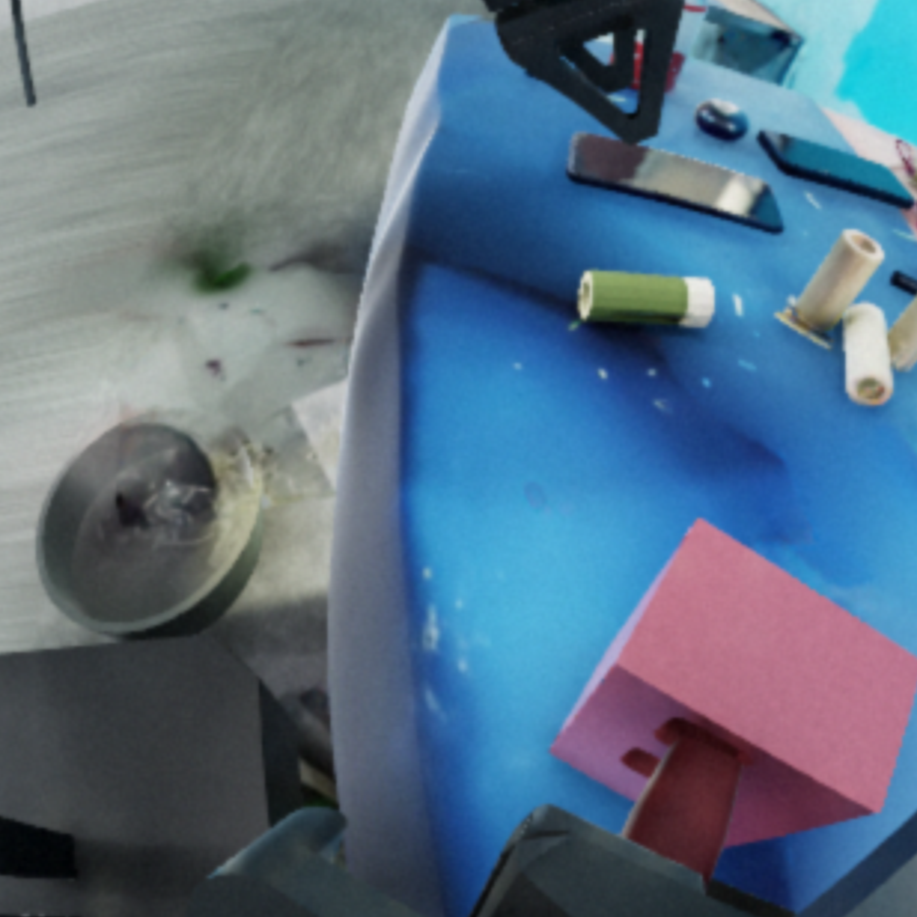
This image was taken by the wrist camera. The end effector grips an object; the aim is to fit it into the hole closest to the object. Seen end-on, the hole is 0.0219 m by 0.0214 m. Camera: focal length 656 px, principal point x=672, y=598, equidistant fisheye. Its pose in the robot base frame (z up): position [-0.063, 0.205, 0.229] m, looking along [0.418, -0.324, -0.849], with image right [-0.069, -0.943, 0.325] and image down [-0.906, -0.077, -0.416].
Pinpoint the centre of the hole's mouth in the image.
x=701, y=747
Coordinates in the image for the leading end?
x=704, y=758
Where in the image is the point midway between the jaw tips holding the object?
x=647, y=879
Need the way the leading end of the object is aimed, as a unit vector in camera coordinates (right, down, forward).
[0.37, -0.77, 0.53]
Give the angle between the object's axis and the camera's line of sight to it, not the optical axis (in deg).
70
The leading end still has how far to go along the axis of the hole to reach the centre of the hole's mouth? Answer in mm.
3.0 mm
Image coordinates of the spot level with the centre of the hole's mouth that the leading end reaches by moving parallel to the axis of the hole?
x=709, y=747
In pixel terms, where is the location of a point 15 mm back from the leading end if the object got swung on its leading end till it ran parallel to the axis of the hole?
x=678, y=814
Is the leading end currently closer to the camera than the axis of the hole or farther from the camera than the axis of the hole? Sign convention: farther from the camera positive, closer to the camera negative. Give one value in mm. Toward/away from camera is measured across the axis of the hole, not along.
-2.6
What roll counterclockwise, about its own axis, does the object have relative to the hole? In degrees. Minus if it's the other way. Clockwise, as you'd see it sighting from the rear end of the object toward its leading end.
4
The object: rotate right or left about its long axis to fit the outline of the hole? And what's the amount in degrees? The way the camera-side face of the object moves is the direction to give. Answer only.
4° right
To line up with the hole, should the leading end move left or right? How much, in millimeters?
1.7 mm left
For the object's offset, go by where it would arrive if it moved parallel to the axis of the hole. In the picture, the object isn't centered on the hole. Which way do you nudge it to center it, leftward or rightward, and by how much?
Leftward, 1.7 mm
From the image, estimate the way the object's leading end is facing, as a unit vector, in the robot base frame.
[0.89, -0.46, -0.01]
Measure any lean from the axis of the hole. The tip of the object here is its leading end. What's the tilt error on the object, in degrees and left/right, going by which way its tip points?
3° left
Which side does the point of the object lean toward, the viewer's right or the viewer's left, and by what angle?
The viewer's left, 3°
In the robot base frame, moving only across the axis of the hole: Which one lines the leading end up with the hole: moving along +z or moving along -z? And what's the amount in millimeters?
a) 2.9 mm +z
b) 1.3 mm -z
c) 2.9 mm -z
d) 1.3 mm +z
c
